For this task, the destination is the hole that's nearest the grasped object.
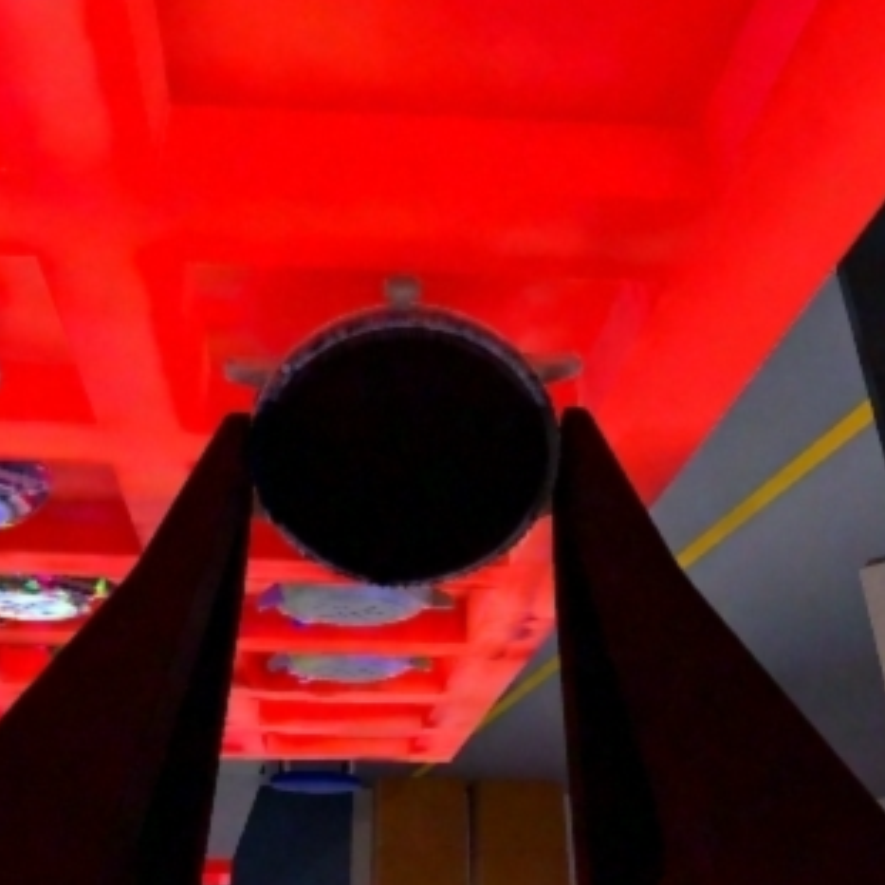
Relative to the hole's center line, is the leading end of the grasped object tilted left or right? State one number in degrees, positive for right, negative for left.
-1

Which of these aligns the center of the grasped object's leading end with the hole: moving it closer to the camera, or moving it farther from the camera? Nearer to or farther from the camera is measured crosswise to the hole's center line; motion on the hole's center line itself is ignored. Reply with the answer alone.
farther

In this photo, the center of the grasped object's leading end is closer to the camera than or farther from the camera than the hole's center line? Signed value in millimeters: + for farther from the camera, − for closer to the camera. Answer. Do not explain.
-6.2

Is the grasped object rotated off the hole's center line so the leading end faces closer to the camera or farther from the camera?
farther
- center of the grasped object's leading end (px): (403, 423)
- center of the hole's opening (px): (406, 362)
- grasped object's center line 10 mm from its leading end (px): (405, 457)
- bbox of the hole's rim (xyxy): [168, 259, 669, 439]
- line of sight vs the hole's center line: 63 degrees
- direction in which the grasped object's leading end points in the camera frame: [-0.01, -0.30, 0.96]
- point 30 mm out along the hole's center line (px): (406, 552)
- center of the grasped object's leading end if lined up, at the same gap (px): (406, 440)
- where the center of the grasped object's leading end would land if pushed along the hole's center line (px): (403, 343)
